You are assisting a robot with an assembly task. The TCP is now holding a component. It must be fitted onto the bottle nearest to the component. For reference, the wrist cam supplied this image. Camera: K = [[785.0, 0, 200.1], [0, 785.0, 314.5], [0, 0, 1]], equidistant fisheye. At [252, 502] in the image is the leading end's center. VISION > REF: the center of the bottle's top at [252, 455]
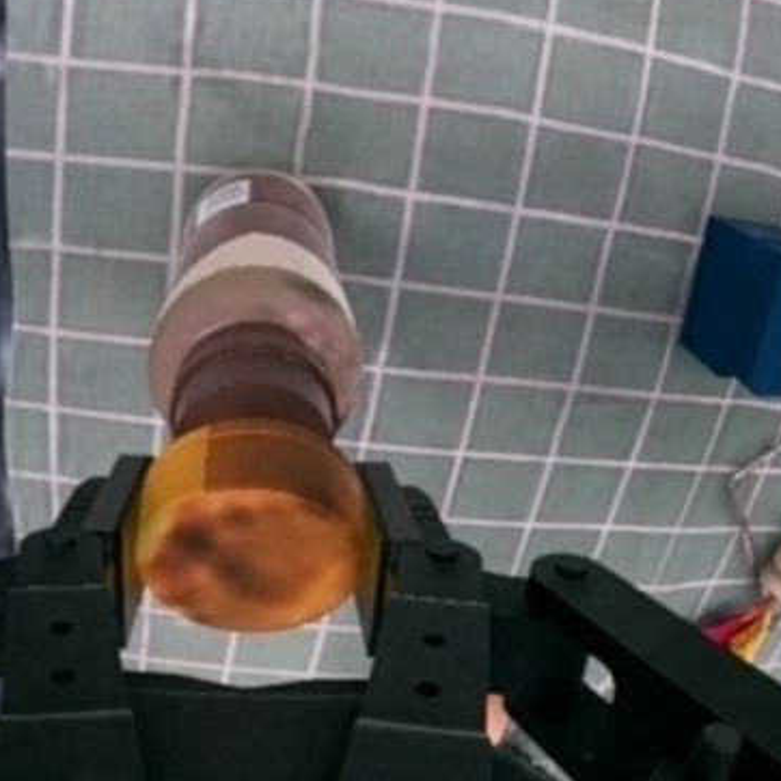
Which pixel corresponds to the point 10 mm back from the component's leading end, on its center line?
[251, 542]
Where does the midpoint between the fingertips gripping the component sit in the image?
[252, 515]
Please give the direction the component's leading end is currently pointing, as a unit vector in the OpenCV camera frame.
[0.07, -0.52, 0.85]
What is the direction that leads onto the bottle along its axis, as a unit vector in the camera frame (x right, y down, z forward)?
[0.06, -0.36, 0.93]
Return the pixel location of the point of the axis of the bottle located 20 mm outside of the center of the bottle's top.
[251, 510]
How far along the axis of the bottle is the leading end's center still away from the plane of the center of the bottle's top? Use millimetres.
22.5 mm
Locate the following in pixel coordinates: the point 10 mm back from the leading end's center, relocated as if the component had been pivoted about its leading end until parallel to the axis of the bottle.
[252, 535]
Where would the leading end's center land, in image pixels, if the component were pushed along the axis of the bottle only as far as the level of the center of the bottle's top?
[253, 440]
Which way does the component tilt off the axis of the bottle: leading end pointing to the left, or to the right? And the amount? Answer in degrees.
Right, 1°
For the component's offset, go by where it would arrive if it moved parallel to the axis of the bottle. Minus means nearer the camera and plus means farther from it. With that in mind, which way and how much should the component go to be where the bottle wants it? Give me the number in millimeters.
+3.6 mm
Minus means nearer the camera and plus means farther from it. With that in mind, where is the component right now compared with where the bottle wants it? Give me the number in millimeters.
-3.6 mm
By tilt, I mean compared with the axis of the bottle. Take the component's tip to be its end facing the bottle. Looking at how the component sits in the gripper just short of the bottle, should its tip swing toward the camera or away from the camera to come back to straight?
Its tip should swing 10° away from the camera.
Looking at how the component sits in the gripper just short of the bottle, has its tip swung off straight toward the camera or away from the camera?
Its tip has swung 10° toward the camera.
